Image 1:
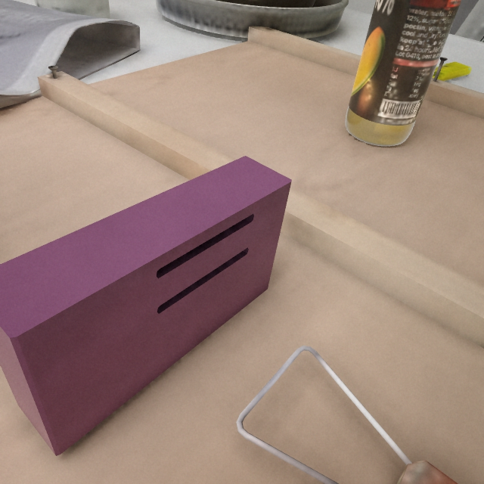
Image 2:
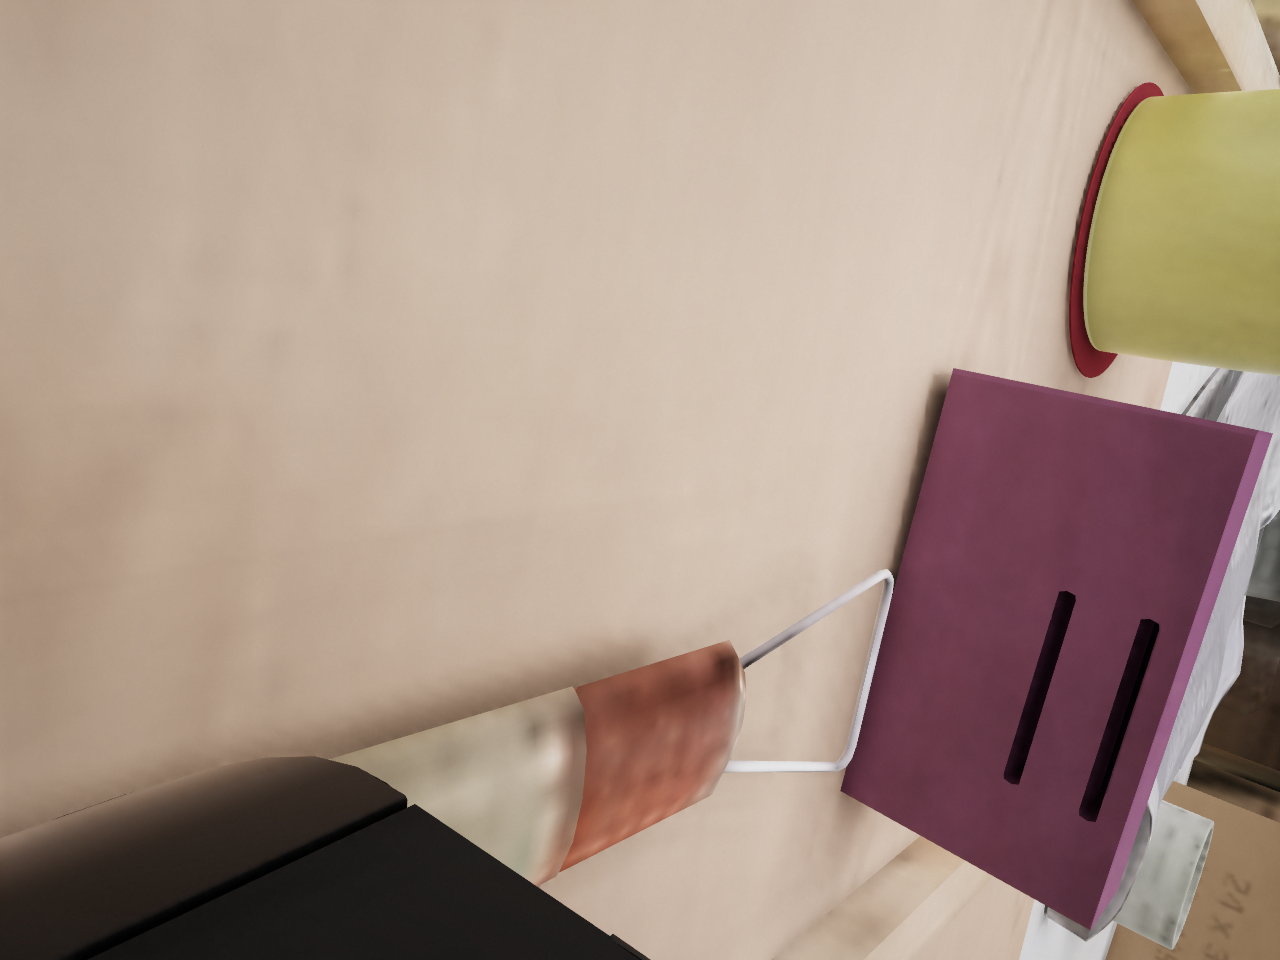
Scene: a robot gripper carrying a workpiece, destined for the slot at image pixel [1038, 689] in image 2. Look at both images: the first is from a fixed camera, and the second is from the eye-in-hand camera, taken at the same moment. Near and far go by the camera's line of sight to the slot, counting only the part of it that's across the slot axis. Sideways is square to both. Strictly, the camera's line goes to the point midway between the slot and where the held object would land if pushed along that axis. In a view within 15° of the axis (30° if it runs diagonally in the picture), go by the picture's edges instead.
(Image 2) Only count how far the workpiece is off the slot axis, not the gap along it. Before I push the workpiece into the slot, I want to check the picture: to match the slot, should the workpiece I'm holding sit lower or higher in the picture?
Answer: lower
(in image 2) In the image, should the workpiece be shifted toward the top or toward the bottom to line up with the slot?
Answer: Toward the bottom
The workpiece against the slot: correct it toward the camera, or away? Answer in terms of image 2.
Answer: toward the camera
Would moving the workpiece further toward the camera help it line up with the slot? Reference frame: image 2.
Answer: Yes
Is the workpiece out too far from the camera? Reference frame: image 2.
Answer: Yes
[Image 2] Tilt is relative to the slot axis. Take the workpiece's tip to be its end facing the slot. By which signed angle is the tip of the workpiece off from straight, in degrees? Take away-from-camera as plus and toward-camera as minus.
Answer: -3°
